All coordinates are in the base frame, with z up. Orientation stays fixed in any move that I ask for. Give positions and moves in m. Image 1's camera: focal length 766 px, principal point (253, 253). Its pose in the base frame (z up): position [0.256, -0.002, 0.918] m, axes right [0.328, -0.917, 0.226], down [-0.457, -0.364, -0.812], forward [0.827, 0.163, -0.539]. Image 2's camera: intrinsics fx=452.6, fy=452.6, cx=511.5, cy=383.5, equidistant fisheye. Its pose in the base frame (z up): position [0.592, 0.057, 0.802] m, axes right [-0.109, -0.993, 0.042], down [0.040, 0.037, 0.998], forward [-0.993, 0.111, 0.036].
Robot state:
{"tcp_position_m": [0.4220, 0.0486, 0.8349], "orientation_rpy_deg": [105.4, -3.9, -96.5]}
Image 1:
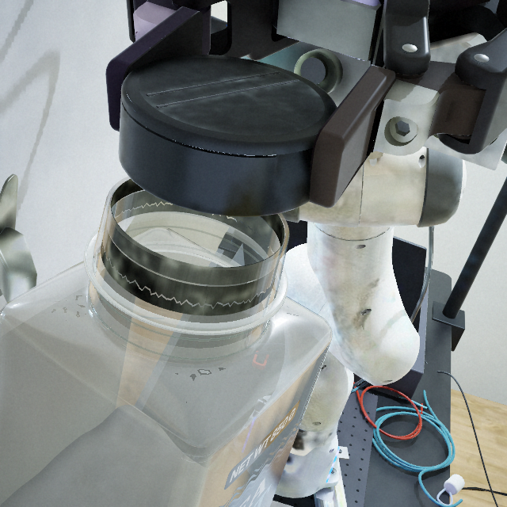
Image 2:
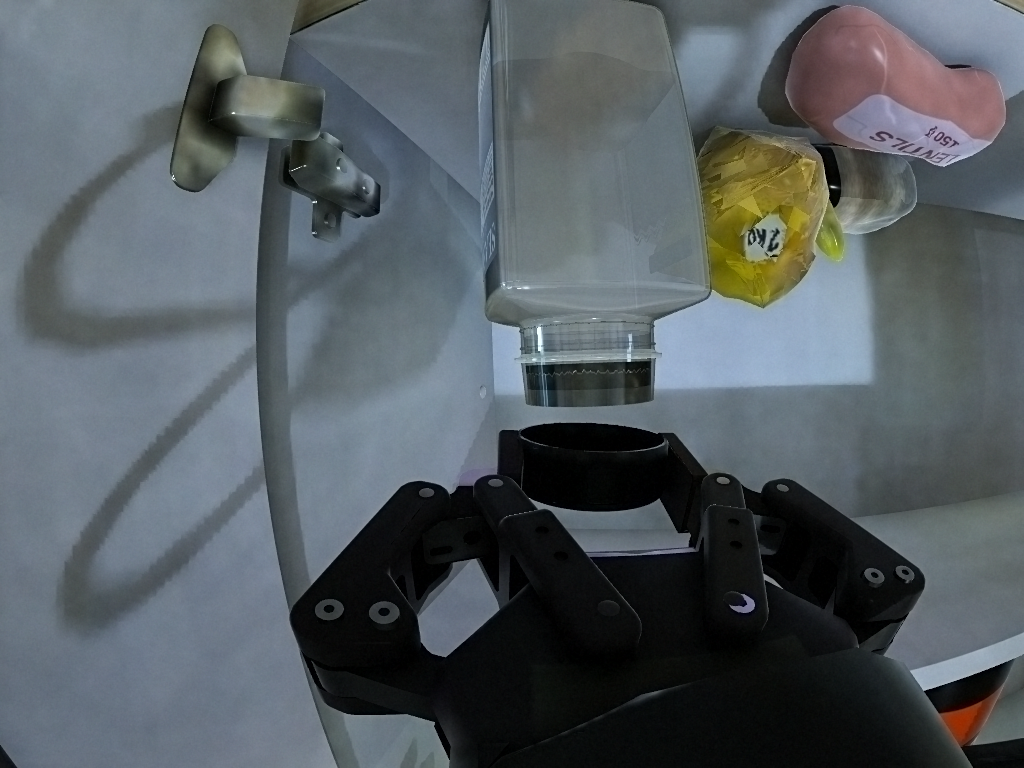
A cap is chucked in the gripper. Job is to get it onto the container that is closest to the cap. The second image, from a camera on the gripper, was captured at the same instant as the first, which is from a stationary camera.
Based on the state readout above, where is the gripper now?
[0.4220, 0.0486, 0.8349]
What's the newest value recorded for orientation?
[105.4, -3.9, -96.5]
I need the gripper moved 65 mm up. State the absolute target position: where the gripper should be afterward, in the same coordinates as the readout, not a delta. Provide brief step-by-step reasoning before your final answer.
Now at [0.4220, 0.0486, 0.8349]
Move by [0.0000, 0.0000, 0.0650]
x: 0.4220 + 0.0000 = 0.4220
y: 0.0486 + 0.0000 = 0.0486
z: 0.8349 + 0.0650 = 0.8999
Answer: [0.4220, 0.0486, 0.8999]
